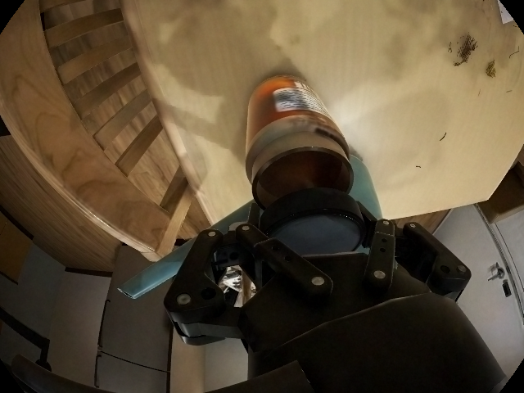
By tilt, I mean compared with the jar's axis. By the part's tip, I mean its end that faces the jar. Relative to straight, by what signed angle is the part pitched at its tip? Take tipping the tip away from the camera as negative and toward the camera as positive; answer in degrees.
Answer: -4°
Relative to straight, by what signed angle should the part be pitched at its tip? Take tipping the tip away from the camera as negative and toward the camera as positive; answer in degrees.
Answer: +4°
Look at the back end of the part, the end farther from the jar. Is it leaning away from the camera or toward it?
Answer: Toward it
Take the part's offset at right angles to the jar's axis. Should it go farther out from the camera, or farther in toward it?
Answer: Farther in toward the camera, 29.8 mm.
